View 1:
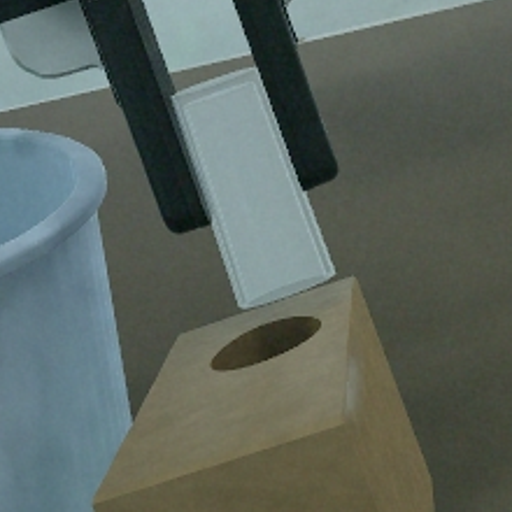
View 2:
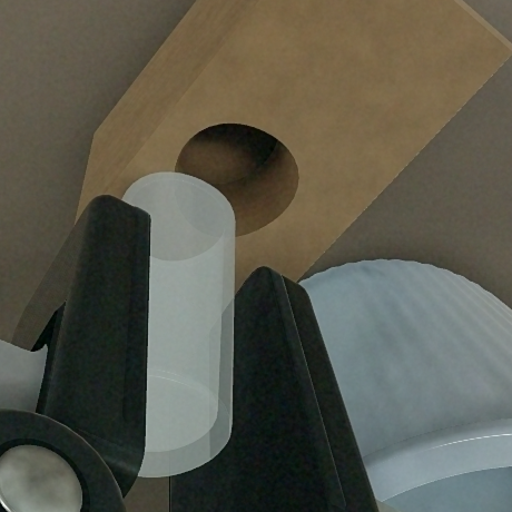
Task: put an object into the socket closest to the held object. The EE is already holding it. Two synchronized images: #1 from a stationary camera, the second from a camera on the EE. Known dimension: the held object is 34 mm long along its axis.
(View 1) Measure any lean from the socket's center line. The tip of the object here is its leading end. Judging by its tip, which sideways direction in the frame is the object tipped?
Left
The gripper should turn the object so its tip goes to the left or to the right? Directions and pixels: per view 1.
So the tip goes to the right.
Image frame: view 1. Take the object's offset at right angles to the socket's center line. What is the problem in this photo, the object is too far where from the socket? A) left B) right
B
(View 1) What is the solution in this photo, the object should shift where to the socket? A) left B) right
A
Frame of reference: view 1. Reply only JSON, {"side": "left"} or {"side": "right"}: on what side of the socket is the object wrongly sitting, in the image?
{"side": "right"}
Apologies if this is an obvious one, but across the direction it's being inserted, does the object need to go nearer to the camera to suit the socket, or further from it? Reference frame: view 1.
nearer
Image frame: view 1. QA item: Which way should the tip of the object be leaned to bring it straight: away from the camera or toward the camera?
The tip should be leaned 8° away from the camera.
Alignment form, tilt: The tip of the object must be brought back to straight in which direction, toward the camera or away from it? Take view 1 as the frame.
The tip must be brought back 8° away from the camera.
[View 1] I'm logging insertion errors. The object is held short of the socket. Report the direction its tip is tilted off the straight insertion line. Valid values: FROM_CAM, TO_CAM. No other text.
TO_CAM
